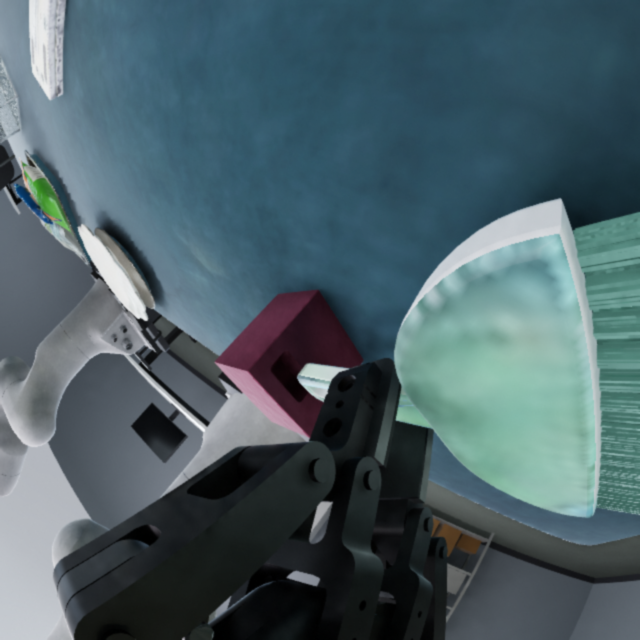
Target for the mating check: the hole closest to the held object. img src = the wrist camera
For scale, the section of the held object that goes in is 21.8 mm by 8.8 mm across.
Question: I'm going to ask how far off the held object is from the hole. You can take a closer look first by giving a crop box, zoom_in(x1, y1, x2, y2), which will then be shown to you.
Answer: zoom_in(190, 250, 460, 520)
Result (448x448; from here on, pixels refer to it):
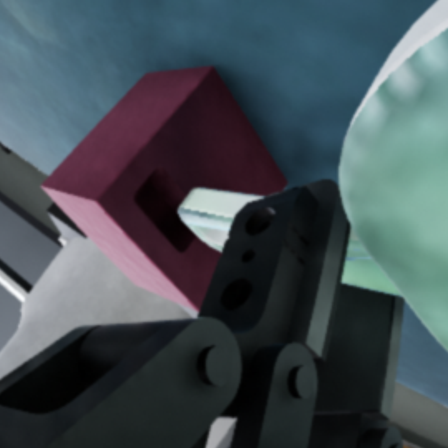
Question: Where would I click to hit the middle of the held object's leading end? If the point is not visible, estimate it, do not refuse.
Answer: (197, 218)
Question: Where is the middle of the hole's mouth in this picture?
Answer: (171, 210)
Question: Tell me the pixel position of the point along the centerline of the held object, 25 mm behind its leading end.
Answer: (251, 230)
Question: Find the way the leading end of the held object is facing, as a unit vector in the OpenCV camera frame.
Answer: [-0.59, 0.03, 0.81]
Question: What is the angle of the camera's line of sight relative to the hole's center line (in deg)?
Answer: 38
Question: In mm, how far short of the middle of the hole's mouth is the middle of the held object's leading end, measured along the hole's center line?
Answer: 5 mm
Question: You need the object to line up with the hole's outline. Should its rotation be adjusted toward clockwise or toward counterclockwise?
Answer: It should be adjusted toward clockwise.
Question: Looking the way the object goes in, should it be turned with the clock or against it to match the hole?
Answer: With it
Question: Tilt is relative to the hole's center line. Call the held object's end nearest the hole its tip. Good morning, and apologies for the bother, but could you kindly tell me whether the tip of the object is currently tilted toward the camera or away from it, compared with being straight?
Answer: Away
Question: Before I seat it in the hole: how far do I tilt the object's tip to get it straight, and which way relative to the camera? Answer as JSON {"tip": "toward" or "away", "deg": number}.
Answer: {"tip": "toward", "deg": 6}
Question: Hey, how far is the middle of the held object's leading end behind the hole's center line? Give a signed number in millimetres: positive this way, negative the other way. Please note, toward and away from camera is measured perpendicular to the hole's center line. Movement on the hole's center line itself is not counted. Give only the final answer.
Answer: 6
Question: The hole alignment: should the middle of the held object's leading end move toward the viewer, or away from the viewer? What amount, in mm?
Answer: 6 mm toward
